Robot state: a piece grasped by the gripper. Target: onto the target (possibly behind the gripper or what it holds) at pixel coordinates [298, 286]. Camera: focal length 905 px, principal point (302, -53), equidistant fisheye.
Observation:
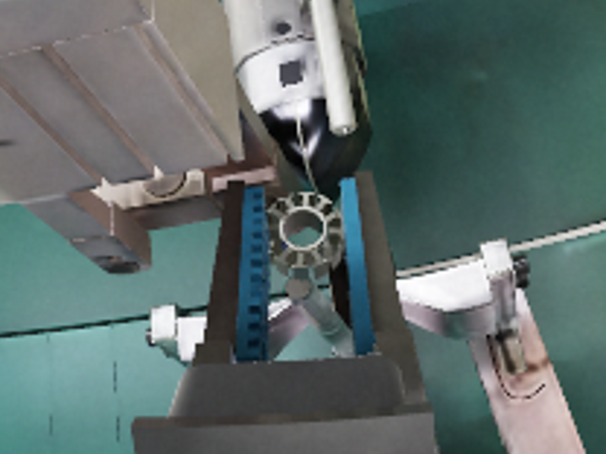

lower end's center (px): (304, 245)
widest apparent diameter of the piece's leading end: 79 px
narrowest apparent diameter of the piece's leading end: 72 px
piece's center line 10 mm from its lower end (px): (303, 230)
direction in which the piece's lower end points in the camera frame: [0.04, 0.61, 0.79]
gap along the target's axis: 16 mm
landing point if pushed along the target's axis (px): (318, 265)
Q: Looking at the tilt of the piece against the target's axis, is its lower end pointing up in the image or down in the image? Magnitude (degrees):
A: 0 degrees
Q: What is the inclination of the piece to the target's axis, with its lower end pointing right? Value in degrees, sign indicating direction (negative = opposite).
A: -10
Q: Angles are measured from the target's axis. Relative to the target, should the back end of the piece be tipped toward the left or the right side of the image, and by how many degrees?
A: Toward the left side, 10 degrees
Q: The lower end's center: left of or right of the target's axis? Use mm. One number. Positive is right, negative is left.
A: 5
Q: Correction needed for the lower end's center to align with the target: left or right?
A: left
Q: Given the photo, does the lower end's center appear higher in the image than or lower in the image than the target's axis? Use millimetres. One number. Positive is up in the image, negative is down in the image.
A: 5
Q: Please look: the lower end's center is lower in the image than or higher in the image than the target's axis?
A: higher
